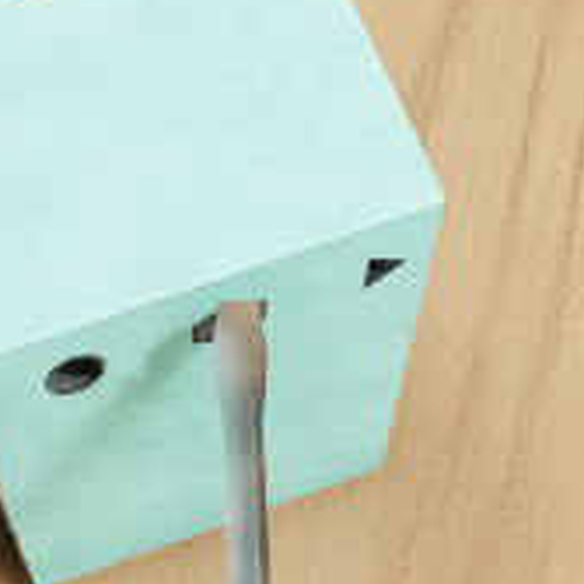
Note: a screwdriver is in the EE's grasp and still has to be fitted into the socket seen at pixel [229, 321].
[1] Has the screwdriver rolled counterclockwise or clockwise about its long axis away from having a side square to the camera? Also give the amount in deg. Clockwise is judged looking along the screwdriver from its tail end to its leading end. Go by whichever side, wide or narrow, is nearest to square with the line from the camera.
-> Unclear from this view: somewhere between 23° clockwise and 6° counterclockwise. I'd look again from closer, or from another side.
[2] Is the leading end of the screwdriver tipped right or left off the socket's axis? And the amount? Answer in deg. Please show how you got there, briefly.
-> Leading end at [237, 302]
30 mm back along its center line: [246, 529]
If it were straight, that would be at [329, 512]
The difference has a component of 82.3 px left
At about 8.38 px/mm, that's 82.3 / 8.38 = 9.8 mm
Its tail end leans asin(9.8 / 30) = 19° that way, so its leading end points right
Answer: right, 19°
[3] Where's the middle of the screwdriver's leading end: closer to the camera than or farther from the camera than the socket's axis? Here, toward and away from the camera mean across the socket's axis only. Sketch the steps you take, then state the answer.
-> Leading end at [237, 302], socket at [229, 321]
Gap along the axis ≈ 3.8 mm
Pushed straight in, it lands at [226, 277]
Its miss has a component of 41.4 px closer to the camera
Scale that way ≈ 4.23 px/mm
Offset = 41.4 / 4.23 = 9.8 mm
Answer: closer
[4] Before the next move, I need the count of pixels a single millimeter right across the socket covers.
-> 7.7
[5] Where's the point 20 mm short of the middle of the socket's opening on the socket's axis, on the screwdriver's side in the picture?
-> [286, 452]
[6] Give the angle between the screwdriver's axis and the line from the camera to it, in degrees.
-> 58°
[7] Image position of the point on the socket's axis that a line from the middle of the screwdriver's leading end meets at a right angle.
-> [240, 346]
